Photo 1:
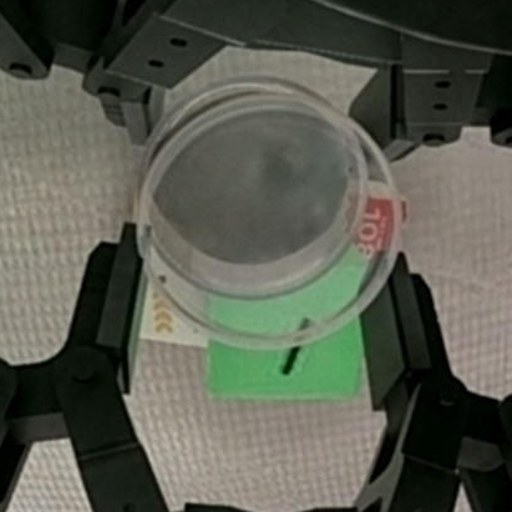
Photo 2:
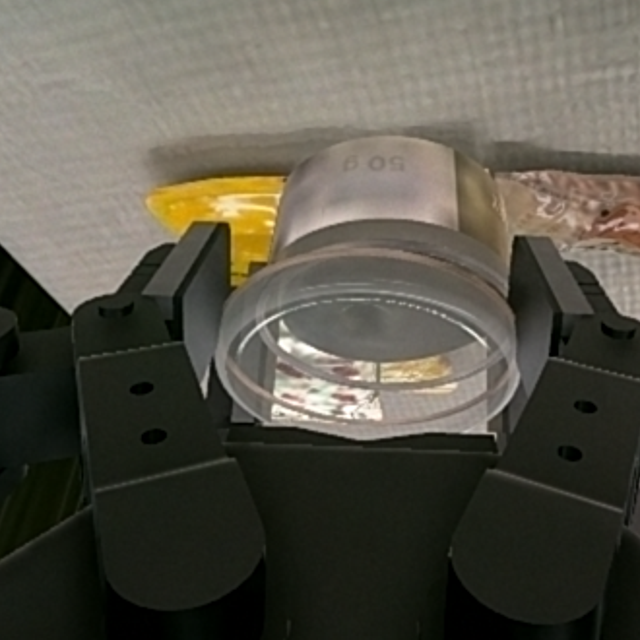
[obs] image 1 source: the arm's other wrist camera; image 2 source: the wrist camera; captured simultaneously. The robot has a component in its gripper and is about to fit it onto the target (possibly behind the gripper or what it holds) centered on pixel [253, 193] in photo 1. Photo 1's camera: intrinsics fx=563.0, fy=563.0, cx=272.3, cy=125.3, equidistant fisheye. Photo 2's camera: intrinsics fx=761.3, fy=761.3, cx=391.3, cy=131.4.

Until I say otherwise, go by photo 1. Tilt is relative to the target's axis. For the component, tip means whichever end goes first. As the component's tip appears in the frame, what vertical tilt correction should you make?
Tip tilted down

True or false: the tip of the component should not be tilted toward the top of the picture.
True

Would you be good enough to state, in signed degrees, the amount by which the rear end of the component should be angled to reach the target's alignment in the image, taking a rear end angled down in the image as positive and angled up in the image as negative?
-2.7°

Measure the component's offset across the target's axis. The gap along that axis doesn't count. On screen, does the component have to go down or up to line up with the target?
Up

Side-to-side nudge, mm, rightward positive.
-3 mm
